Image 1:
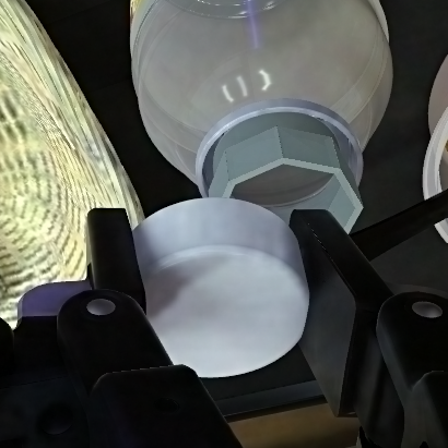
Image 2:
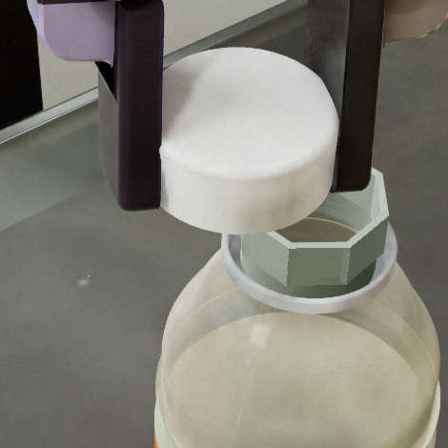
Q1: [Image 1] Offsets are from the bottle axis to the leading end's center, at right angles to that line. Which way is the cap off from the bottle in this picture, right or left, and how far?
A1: Left, 16.0 mm

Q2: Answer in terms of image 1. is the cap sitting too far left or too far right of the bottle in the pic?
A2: too far left

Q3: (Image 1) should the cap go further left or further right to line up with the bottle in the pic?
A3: further right
